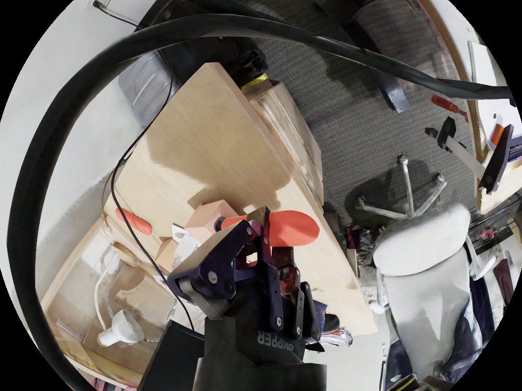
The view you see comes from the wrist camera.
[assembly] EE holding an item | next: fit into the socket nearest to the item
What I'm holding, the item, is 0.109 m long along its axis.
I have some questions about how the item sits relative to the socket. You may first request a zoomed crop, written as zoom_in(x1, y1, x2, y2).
zoom_in(180, 140, 330, 290)
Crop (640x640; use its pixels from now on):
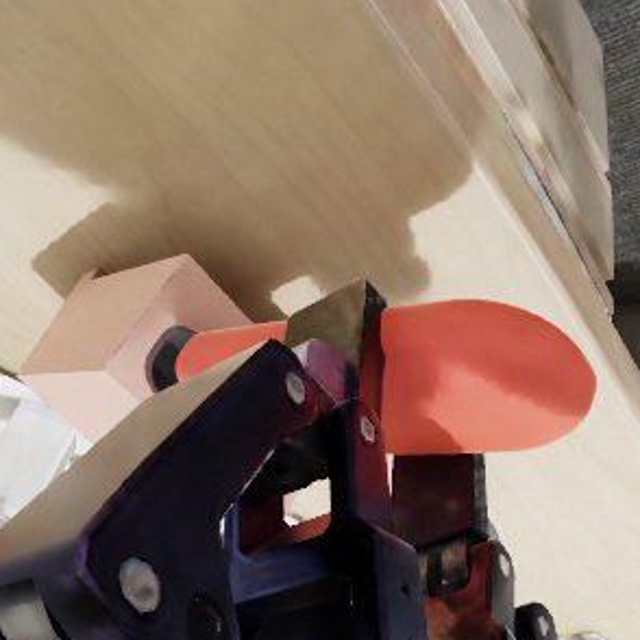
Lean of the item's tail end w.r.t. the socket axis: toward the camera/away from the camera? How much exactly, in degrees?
0 degrees
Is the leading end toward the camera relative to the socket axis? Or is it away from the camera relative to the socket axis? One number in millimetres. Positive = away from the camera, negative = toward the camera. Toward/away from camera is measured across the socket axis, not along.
-2
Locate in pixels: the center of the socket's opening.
(211, 396)
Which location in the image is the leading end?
(231, 394)
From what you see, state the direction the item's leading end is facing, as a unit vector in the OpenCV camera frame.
[-0.70, 0.17, 0.69]
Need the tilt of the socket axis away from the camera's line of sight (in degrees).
35 degrees
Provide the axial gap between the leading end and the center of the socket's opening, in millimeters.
13 mm
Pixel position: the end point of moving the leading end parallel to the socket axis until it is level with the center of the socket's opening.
(205, 394)
